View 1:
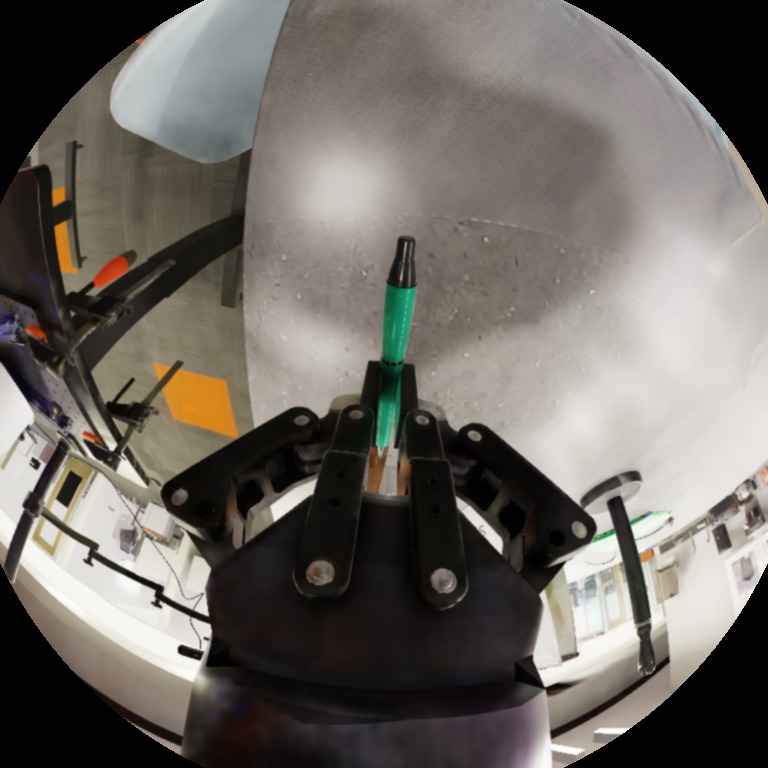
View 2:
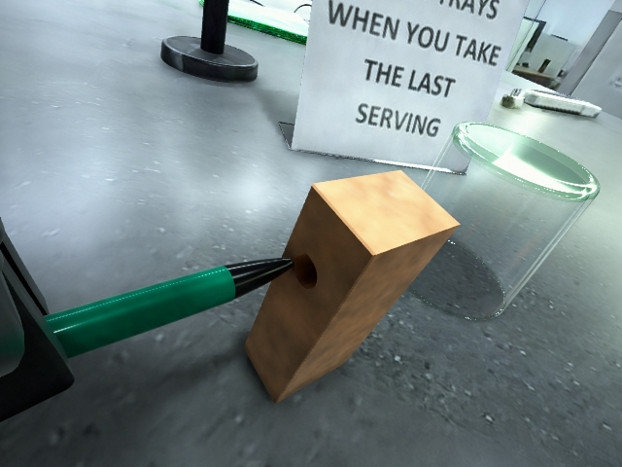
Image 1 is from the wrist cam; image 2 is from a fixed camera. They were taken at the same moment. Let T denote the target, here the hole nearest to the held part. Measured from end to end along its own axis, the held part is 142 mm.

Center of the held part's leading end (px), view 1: (379, 458)
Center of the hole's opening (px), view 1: (369, 461)
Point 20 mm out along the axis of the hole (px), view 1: (371, 444)
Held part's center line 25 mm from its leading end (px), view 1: (382, 437)
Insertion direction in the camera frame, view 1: [-0.11, 0.73, 0.68]
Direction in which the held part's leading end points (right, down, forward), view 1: [-0.08, 0.71, 0.70]
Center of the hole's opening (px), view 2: (305, 270)
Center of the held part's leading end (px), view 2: (289, 263)
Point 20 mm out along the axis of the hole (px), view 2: (246, 290)
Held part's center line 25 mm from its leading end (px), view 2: (216, 286)
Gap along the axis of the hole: 0.3 mm
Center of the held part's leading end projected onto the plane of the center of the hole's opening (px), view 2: (290, 262)
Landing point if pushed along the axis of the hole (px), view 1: (379, 459)
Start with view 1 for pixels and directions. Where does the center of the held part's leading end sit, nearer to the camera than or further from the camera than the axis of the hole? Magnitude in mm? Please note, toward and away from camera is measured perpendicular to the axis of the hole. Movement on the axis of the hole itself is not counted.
3.0 mm further
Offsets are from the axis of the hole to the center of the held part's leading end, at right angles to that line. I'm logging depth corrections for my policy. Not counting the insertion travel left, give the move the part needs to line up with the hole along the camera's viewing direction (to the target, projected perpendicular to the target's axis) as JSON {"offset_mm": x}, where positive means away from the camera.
{"offset_mm": -3.0}
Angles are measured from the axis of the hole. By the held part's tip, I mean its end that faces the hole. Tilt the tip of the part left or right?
Left
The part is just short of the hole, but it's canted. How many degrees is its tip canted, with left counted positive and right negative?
-2°
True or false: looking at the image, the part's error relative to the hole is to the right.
True
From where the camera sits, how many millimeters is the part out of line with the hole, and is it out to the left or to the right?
6.5 mm, to the right
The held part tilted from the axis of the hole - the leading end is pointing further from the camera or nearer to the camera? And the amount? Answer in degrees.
2° further
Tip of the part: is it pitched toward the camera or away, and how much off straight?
Away, 2°
